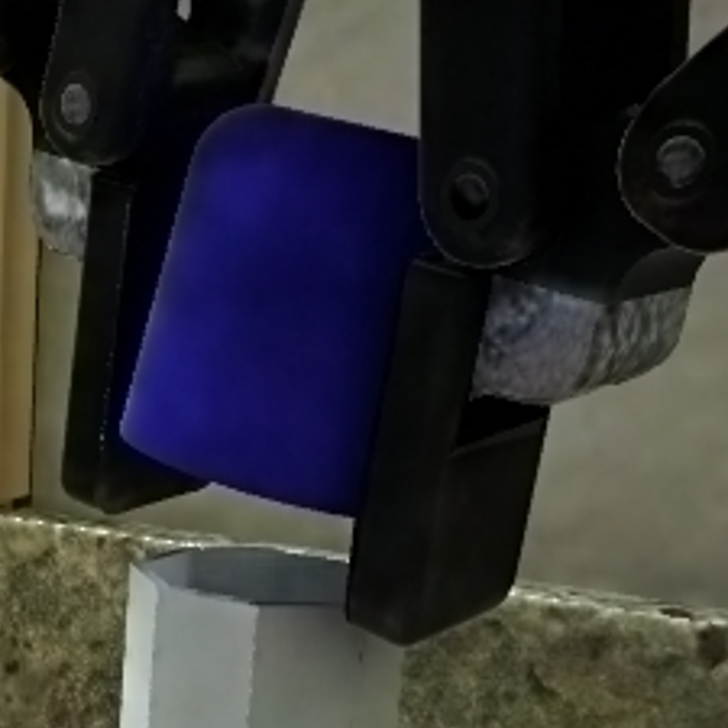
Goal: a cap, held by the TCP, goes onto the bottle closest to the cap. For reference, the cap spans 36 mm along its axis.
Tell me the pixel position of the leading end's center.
[282, 469]
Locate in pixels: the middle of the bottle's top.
[269, 573]
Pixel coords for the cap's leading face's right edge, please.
[449, 511]
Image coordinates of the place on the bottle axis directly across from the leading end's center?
[276, 466]
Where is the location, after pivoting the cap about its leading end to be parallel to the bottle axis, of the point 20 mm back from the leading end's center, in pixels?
[296, 280]
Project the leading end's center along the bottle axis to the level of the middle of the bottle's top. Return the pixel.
[274, 577]
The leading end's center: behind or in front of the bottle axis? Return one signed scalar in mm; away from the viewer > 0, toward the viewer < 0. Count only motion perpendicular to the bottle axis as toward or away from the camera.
-1.9
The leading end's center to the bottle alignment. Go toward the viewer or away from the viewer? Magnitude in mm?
1.9 mm away
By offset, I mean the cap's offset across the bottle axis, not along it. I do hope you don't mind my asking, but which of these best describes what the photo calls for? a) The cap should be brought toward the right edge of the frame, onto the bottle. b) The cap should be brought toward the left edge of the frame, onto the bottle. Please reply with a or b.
b
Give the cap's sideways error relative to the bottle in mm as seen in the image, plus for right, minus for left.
+0.6 mm
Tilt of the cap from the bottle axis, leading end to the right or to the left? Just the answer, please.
Left
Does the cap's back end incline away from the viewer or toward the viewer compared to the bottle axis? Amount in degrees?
1 deg toward
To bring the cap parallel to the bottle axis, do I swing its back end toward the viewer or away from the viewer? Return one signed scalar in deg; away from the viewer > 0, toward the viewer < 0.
1
